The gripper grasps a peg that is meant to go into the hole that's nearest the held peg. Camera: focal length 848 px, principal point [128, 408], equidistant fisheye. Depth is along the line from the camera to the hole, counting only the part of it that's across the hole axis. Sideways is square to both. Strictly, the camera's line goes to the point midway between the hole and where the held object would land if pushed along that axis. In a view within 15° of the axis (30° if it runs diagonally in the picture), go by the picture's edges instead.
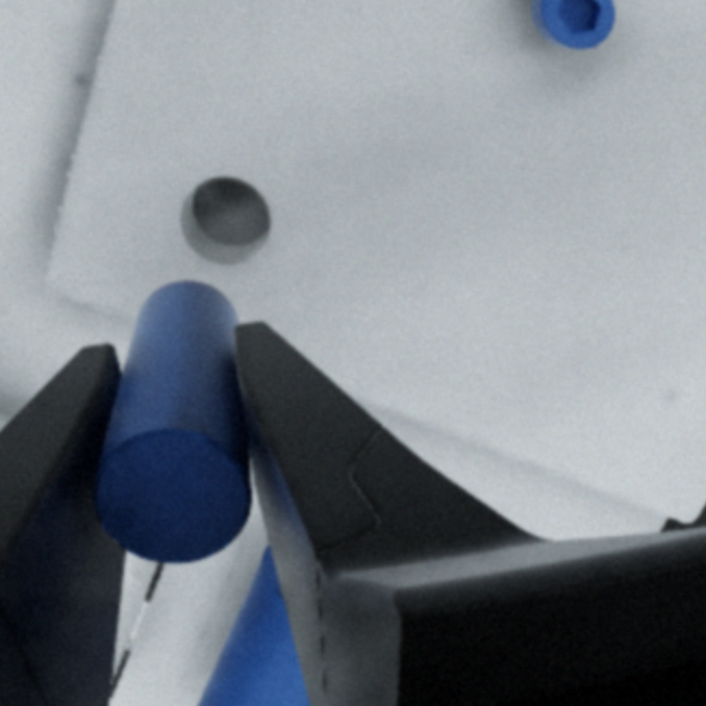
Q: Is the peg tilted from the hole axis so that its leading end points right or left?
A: Left
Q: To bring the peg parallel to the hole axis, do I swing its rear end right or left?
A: Left
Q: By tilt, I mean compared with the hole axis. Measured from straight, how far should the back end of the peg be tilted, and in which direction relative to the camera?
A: 4°, away from the camera
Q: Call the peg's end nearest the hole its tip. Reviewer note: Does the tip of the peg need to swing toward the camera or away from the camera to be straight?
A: The tip needs to swing 4° toward the camera.
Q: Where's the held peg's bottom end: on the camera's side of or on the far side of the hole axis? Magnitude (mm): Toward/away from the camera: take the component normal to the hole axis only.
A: 9.2 mm to the far side
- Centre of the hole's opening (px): [225, 221]
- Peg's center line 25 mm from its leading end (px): [184, 396]
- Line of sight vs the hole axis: 15°
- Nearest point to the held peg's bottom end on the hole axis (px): [197, 271]
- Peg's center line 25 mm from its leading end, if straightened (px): [154, 397]
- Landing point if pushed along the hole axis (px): [216, 269]
